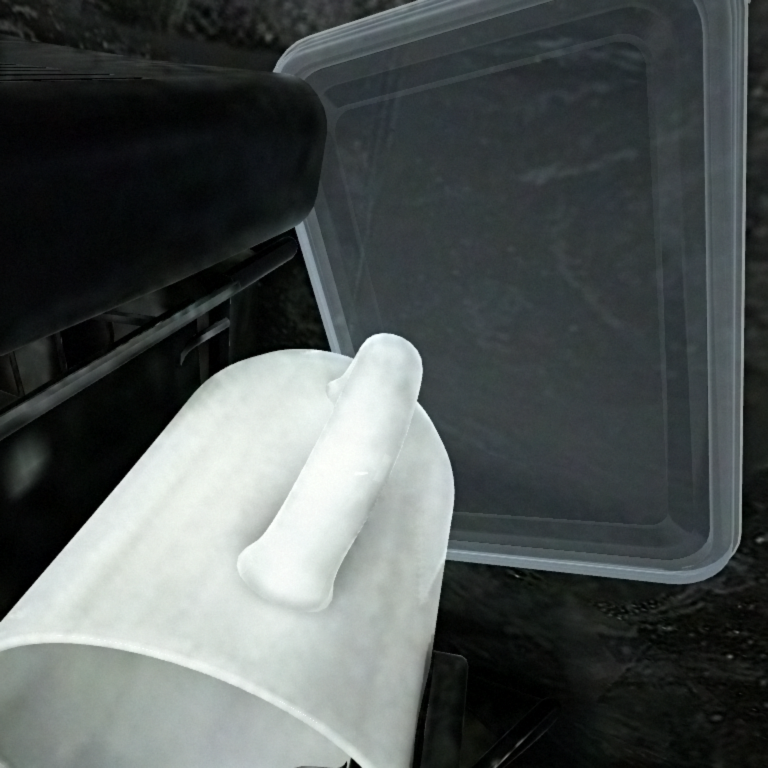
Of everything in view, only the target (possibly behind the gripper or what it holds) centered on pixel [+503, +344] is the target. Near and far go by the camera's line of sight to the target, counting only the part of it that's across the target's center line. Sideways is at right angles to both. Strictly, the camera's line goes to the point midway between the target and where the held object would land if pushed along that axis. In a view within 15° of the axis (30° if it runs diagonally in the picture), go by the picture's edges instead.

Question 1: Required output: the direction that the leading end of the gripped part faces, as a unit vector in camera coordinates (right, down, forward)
[0.20, -0.55, 0.81]
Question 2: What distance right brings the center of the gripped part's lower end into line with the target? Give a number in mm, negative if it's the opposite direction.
27.8
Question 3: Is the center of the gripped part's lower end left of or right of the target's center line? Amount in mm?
Left, 27.8 mm
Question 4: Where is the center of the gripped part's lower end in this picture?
(324, 450)
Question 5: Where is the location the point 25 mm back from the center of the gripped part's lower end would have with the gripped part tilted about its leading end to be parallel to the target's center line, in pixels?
(279, 506)
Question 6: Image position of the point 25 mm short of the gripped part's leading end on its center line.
(297, 513)
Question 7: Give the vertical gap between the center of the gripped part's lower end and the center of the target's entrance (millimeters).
75.8 mm
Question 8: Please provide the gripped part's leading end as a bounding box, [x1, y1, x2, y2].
[210, 345, 444, 535]
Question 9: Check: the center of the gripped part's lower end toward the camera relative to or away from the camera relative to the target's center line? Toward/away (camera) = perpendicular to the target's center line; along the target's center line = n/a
Away
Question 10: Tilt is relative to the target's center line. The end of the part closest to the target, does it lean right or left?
It leans left.
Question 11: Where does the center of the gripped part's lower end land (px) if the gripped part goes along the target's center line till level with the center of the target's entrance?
(415, 339)
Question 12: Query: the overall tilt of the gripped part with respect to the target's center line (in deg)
11.4°
